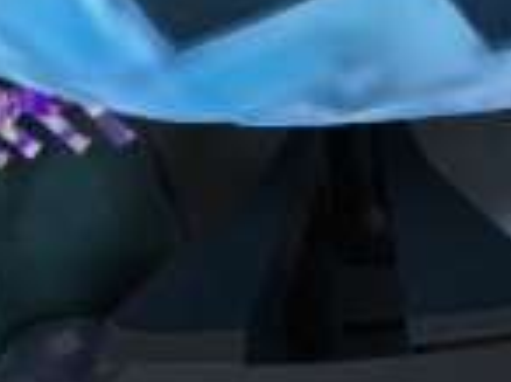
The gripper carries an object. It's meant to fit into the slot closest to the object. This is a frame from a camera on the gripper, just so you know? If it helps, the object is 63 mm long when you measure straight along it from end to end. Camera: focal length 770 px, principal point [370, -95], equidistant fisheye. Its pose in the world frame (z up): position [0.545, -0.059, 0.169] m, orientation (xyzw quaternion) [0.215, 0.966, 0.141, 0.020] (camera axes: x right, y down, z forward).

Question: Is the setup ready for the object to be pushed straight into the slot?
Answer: Not yet. Tilt the object's tail end 2° left and 20° closer to the camera, pivoting on its leading end. Move the object 10 mm closer to the camera. Then guide it straight in.

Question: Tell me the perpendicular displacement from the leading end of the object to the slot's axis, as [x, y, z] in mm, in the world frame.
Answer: [-0.6, 0.2, 10.3]

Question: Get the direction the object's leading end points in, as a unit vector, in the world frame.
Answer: [0.30, 0.89, 0.35]

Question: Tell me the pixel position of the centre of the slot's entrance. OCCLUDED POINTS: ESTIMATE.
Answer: [380, 327]

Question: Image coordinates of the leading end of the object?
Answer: [371, 266]

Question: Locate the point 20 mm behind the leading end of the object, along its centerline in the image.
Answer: [361, 180]

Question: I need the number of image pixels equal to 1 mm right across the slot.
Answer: 4.8

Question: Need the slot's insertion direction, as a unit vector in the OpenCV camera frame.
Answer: [0.12, 0.95, 0.28]

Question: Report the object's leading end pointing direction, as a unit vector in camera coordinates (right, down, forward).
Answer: [0.11, 0.99, -0.07]

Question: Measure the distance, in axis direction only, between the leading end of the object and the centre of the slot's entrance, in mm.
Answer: 9

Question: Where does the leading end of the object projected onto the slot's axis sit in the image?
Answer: [375, 299]

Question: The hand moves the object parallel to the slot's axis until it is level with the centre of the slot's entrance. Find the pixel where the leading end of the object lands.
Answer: [376, 294]
